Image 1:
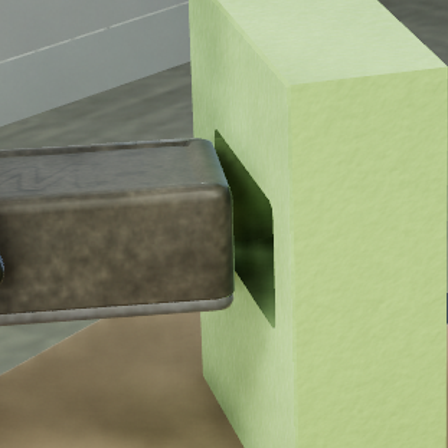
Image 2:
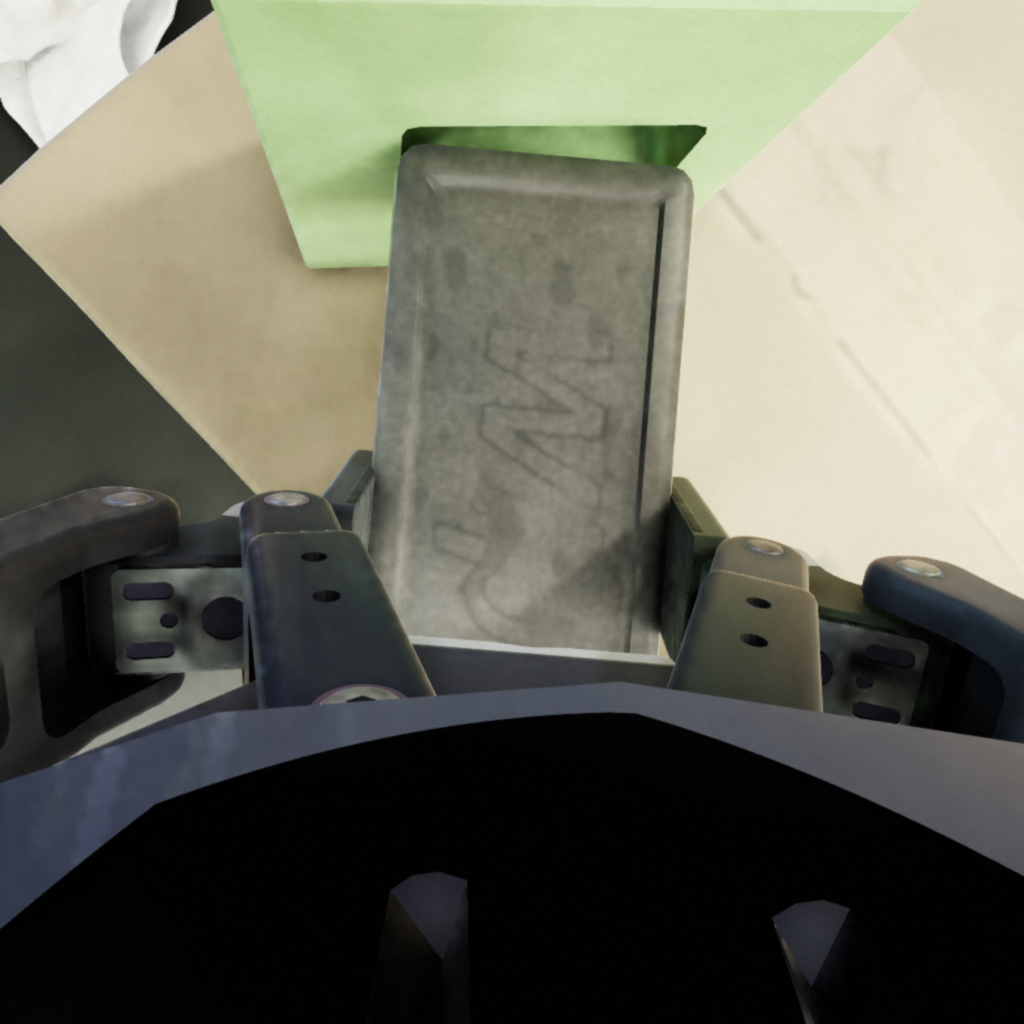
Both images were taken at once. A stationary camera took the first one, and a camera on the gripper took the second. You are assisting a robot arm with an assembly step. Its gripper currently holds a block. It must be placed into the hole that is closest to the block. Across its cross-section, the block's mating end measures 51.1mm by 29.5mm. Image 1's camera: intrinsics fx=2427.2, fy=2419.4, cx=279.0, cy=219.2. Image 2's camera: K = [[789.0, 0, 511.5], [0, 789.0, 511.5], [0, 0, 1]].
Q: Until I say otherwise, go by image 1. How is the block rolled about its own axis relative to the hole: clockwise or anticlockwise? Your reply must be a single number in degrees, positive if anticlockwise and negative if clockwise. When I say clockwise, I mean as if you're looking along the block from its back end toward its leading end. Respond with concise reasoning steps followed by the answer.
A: Across its leading end, its midline runs from [223, 161] to [228, 278]
Matched to the hole, that would run from [224, 163] to [227, 275]
So it's rolled about 7° anticlockwise
Answer: 7
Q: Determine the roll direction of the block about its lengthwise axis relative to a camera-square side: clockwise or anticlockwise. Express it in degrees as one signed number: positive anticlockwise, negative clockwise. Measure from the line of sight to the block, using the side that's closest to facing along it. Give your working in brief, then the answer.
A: Across its leading end, its midline runs from [223, 161] to [228, 278]
Square to the camera, that would run from [222, 159] to [229, 280]
So it's rolled about 16° clockwise
Answer: -16
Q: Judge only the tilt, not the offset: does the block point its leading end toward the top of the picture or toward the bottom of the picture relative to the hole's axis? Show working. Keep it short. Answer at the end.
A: Leading end at [225, 220]
30 mm back along its center line: [97, 228]
If it were straight, that would be at [99, 236]
The difference has a component of 8.2 px toward the top of the picture
At about 4.31 px/mm, that's 8.2 / 4.31 = 1.9 mm
Its back end leans asin(1.9 / 30) = 4° that way, so its leading end points toward the bottom of the picture
Answer: down
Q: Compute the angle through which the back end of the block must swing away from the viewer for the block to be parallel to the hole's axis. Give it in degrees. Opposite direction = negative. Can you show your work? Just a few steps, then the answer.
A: Leading end at [225, 220]
30 mm back along its center line: [97, 228]
If it were straight, that would be at [99, 236]
The difference has a component of 3.1 px away from the viewer
At about 0.73 px/mm, that's 3.1 / 0.73 = 4.2 mm
Its back end leans asin(4.2 / 30) = 8° that way, so its leading end points toward the viewer
Answer: -8
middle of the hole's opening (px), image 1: [244, 226]
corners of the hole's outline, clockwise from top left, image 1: [213, 125], [272, 205], [276, 333], [218, 245]
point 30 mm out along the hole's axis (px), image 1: [118, 242]
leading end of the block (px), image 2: [543, 183]
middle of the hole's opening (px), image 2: [544, 165]
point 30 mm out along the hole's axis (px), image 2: [556, 327]
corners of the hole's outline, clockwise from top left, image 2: [401, 126], [713, 124], [652, 194], [399, 199]
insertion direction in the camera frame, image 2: [-0.08, -1.00, -0.03]
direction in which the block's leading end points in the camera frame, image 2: [0.08, -1.00, -0.01]
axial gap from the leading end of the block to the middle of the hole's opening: 4.1 mm
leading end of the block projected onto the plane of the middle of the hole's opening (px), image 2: [542, 161]
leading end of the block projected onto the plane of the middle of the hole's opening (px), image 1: [243, 218]
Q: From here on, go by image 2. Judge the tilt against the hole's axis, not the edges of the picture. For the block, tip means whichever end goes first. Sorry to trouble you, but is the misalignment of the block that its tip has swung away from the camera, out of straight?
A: Yes
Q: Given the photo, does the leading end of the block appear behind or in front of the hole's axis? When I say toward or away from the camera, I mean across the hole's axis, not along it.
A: in front
